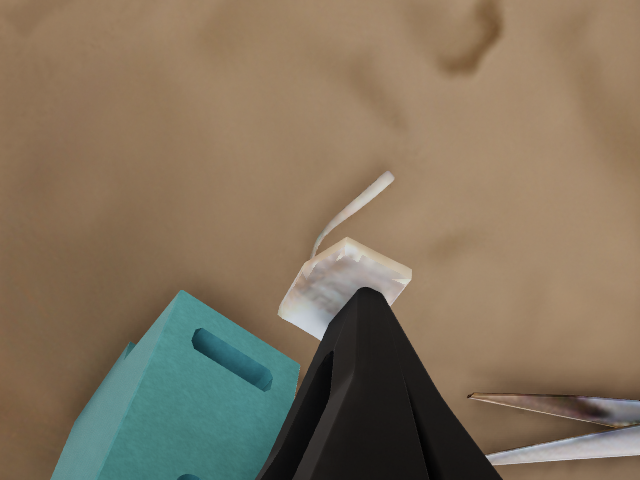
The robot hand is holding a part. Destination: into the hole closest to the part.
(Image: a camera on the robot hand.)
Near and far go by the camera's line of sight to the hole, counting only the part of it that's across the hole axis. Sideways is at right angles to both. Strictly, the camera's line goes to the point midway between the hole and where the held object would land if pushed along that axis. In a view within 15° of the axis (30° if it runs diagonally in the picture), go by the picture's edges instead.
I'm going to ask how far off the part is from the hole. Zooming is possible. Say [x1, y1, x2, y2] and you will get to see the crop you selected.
[110, 130, 460, 480]
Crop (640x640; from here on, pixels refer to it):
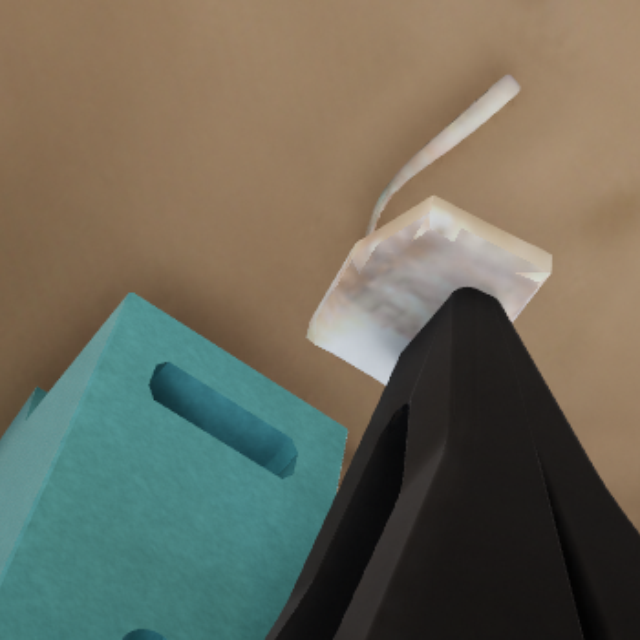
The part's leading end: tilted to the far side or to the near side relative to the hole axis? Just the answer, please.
Far side
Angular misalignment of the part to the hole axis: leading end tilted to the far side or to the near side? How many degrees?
Far side, 10°
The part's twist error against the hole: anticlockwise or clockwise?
The twist error is anticlockwise.
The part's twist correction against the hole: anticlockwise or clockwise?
The twist correction is clockwise.
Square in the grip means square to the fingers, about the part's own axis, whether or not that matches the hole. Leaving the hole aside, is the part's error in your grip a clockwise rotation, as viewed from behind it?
Yes
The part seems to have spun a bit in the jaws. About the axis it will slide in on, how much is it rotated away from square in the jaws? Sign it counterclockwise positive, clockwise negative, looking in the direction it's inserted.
-3°
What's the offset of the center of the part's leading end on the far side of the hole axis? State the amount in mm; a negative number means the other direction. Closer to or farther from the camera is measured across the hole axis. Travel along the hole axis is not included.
-9.0
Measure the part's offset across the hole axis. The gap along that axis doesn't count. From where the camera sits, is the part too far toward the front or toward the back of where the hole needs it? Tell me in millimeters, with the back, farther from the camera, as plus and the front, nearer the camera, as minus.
-9.0 mm
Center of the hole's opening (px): (225, 419)
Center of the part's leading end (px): (353, 356)
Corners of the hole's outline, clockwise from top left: (159, 355), (300, 443), (290, 484), (144, 394)
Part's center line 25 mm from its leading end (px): (490, 242)
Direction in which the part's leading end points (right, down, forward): [-0.58, 0.54, 0.61]
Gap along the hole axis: 26.8 mm
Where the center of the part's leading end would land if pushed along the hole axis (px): (228, 487)
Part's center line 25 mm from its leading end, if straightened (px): (490, 213)
